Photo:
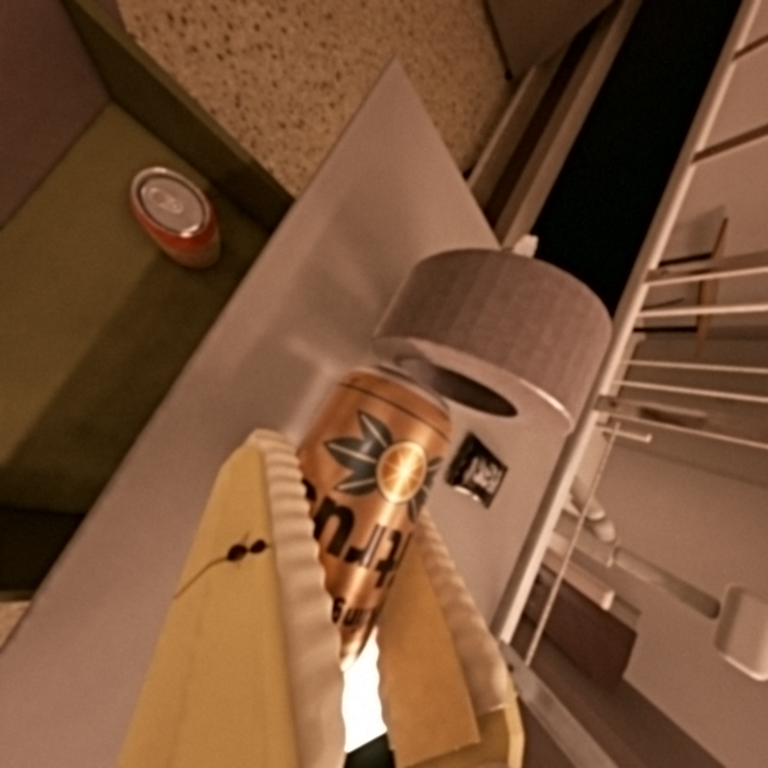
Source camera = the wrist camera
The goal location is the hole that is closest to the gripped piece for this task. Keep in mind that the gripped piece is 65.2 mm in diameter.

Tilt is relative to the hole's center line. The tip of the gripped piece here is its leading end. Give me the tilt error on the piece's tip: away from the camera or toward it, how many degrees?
Away from the camera, 8.4°
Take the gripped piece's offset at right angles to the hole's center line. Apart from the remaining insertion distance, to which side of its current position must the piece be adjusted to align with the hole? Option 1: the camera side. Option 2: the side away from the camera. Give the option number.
2
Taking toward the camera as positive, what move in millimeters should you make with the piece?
-7.2 mm
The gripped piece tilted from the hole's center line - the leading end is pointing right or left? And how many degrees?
left, 1.3 degrees
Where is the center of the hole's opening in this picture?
(453, 390)
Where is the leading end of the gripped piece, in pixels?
(402, 390)
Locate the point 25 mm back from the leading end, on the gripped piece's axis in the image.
(381, 432)
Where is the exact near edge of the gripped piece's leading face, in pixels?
(405, 372)
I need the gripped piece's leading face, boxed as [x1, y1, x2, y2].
[359, 362, 450, 414]
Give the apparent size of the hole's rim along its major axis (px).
127 px
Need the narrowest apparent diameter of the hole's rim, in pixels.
29 px
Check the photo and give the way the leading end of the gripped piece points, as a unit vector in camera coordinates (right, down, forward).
[0.46, -0.85, 0.27]
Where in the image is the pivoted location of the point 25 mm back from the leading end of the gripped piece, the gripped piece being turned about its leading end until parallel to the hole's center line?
(381, 432)
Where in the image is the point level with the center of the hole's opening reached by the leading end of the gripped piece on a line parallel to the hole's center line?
(414, 368)
